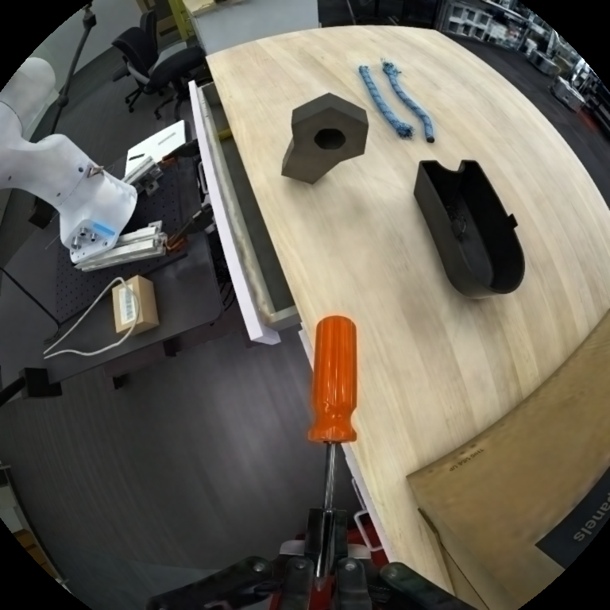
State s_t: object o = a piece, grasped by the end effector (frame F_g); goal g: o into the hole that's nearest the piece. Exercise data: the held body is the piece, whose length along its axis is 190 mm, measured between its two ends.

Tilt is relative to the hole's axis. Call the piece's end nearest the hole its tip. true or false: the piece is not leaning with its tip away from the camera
false
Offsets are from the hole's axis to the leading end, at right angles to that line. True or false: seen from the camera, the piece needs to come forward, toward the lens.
False
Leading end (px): [336, 323]
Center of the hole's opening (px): [330, 139]
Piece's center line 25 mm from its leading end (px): [335, 354]
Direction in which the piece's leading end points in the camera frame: [0.08, -0.83, 0.56]
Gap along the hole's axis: 192.2 mm
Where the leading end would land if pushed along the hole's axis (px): [332, 137]
